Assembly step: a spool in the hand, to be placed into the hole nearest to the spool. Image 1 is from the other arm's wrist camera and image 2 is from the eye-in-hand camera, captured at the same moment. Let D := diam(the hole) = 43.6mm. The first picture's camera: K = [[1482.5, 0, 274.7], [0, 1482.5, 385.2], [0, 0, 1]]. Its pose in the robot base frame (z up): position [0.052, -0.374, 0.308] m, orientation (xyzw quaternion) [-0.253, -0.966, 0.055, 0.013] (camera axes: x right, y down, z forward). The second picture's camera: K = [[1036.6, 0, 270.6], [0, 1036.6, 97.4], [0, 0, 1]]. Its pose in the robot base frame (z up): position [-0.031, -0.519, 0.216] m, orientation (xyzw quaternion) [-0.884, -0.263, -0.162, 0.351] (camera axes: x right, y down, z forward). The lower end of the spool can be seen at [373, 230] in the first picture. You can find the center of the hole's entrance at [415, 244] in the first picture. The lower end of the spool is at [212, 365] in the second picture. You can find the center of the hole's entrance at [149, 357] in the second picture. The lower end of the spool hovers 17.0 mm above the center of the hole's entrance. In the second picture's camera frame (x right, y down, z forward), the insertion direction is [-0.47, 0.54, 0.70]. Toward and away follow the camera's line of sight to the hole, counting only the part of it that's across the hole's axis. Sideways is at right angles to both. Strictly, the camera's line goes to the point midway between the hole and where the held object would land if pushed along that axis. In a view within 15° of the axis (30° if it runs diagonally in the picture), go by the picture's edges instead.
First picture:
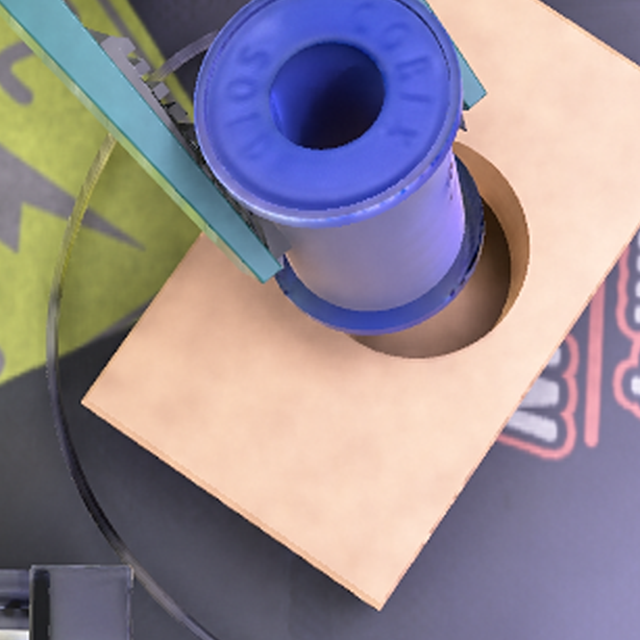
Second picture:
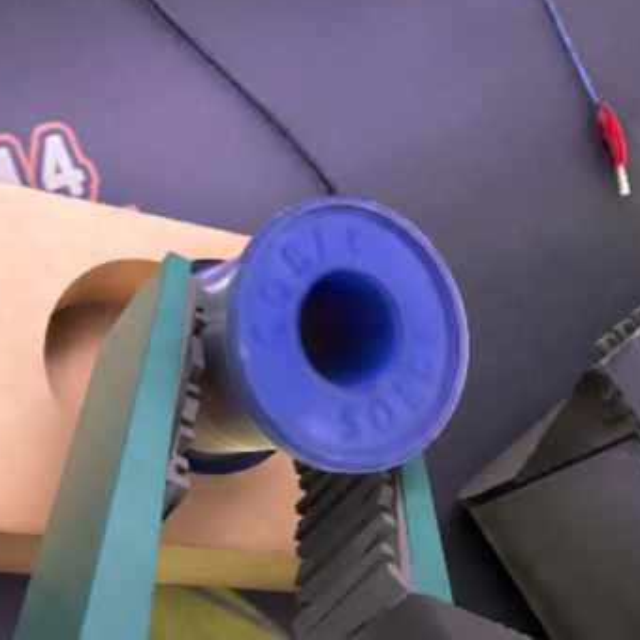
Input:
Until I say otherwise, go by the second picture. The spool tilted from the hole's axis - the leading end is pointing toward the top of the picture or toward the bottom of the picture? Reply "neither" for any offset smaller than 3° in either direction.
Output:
up

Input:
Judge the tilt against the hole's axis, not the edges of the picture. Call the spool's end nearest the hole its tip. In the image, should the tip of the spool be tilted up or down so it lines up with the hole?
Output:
down

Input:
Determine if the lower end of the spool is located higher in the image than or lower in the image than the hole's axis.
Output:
lower

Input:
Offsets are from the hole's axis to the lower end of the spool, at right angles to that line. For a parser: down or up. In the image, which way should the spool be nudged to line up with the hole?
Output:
up

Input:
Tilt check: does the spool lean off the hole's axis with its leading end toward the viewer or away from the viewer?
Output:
away

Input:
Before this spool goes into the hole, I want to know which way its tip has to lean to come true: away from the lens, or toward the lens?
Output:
Toward the lens

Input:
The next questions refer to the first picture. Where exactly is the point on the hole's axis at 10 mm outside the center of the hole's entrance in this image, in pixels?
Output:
[420, 233]

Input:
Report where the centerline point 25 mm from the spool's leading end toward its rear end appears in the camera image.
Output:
[354, 173]

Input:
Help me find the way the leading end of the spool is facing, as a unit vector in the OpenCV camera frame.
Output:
[0.19, 0.27, 0.94]

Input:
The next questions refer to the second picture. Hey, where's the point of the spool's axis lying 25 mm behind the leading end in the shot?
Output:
[270, 348]

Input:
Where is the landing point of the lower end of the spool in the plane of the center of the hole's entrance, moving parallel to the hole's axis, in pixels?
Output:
[175, 395]

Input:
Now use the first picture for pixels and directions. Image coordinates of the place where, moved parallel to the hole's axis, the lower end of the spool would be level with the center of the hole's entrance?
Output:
[368, 249]
